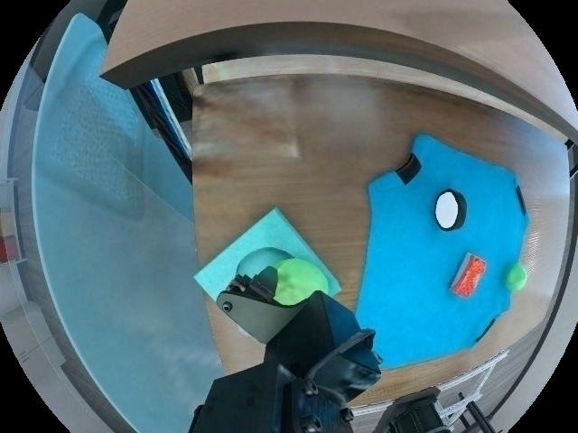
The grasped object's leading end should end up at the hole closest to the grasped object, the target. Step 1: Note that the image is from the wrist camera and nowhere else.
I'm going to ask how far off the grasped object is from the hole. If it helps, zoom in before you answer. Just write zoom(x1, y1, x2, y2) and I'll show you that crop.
zoom(190, 200, 370, 380)
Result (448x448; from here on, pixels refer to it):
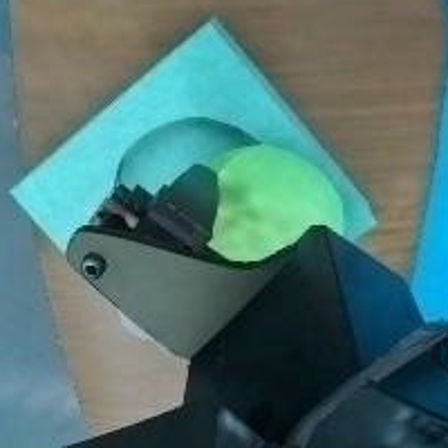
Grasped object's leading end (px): (255, 227)
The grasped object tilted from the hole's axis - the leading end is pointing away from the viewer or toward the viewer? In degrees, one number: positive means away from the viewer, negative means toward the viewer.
1
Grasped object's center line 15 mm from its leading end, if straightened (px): (254, 247)
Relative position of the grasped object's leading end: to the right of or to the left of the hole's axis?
Right
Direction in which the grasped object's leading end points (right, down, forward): [0.02, -0.10, 0.99]
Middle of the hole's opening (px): (198, 205)
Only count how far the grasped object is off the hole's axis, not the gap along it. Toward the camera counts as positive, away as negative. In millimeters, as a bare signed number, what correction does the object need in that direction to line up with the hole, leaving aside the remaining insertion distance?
4.0
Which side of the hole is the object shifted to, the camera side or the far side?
The far side, 4.0 mm.
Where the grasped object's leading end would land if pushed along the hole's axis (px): (255, 223)
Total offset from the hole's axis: 22.3 mm
